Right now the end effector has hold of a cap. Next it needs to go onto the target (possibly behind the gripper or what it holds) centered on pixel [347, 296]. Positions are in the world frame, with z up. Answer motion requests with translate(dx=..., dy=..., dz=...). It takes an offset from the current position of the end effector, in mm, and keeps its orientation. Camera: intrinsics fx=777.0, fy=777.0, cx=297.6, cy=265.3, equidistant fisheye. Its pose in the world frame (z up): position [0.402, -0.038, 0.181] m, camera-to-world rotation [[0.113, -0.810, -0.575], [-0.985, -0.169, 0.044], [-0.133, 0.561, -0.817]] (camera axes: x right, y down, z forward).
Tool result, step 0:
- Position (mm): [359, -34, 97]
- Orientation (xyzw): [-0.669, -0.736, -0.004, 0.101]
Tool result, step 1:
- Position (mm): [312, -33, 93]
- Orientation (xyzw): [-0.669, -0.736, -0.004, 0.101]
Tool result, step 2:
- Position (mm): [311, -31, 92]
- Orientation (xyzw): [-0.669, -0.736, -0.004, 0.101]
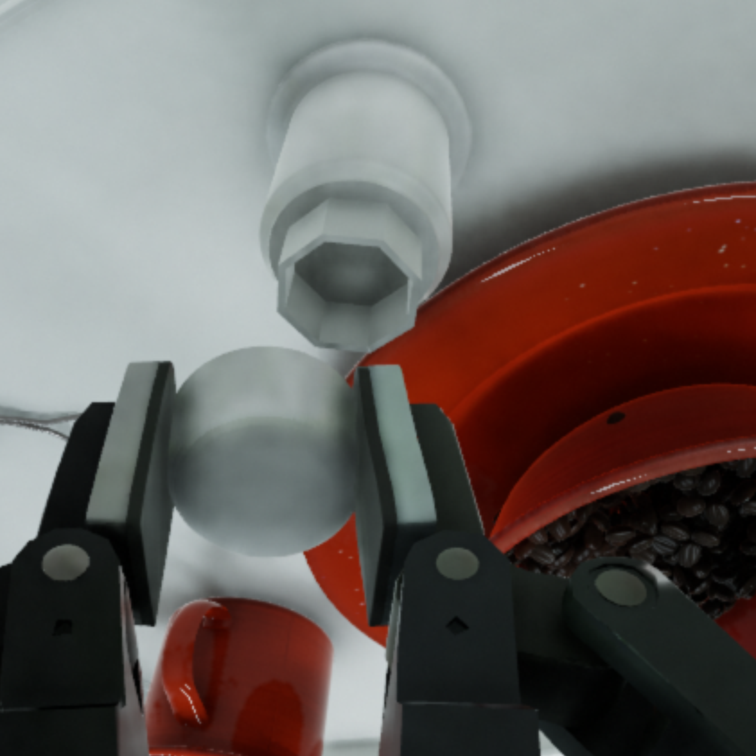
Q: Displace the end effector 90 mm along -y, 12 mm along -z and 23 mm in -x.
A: translate(dx=-23, dy=-90, dz=-12)
